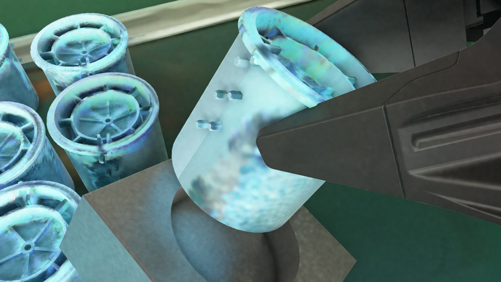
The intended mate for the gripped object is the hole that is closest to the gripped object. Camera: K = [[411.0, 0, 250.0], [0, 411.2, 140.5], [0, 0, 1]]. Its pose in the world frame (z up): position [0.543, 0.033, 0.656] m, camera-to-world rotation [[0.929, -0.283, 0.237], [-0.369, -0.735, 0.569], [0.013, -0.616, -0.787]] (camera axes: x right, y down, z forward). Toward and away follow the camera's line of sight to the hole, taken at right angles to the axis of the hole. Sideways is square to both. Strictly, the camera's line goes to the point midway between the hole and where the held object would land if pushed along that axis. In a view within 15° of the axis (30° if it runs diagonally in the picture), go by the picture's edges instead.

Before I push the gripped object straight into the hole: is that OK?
Not yet. Move the gripped object 0.0139 m right and 0.0089 m to the near side. Then slide it straight in.

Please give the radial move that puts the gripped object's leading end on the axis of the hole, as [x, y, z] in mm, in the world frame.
[1.4, -16.4, -0.9]

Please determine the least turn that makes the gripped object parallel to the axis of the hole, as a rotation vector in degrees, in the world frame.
[0, 0, 0]

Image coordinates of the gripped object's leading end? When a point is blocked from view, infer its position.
[234, 174]

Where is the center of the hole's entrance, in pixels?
[239, 229]

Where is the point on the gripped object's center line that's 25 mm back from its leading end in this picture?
[270, 128]

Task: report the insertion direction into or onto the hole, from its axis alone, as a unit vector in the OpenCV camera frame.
[-0.50, 0.67, 0.55]

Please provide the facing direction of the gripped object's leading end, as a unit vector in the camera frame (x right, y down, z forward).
[-0.50, 0.67, 0.54]

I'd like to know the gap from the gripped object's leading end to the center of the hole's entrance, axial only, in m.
0.0116

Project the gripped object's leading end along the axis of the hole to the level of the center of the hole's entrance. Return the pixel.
[220, 193]

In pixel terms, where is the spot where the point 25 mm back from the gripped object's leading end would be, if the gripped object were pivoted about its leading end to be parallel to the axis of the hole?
[270, 128]
